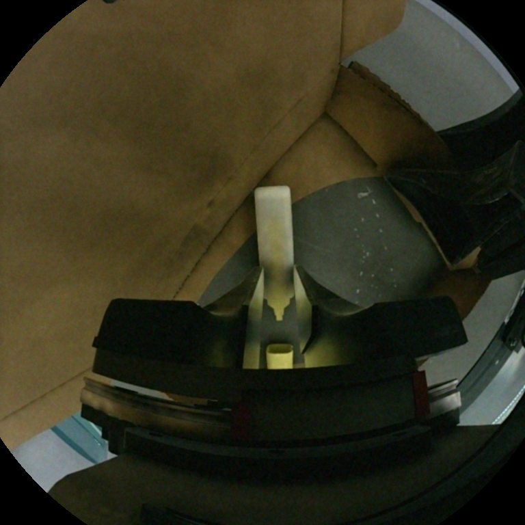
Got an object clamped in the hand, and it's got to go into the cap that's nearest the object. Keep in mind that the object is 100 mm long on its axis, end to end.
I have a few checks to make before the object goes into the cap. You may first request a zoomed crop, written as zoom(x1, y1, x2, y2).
zoom(210, 260, 330, 380)
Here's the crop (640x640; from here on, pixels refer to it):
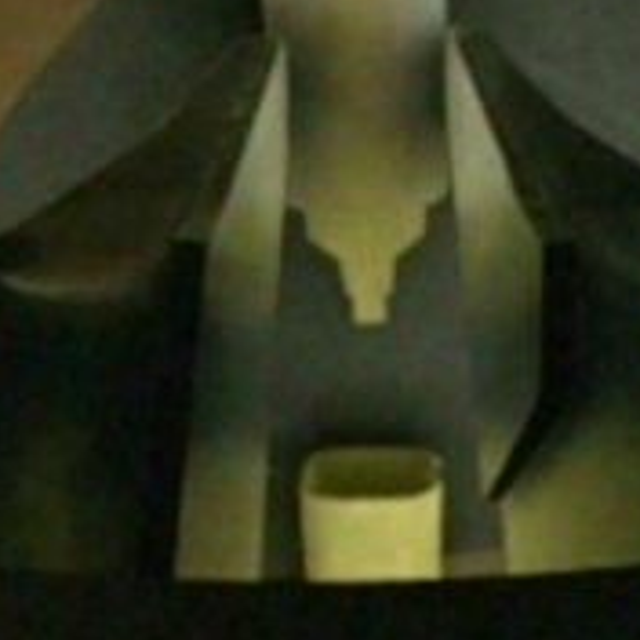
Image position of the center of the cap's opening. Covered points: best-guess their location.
(370, 472)
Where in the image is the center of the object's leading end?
(369, 319)
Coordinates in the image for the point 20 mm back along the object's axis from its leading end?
(364, 202)
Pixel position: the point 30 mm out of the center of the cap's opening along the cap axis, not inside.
(366, 320)
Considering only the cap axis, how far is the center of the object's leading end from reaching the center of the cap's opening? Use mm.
35 mm
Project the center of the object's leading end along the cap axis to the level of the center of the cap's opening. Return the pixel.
(374, 504)
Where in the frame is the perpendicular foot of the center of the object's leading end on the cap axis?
(365, 291)
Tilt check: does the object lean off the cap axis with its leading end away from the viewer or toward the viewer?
away
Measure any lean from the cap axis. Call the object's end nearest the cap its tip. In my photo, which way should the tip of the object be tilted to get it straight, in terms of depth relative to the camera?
Toward the camera
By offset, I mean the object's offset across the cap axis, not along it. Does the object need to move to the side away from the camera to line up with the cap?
Yes
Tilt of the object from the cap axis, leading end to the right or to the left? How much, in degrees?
1° right
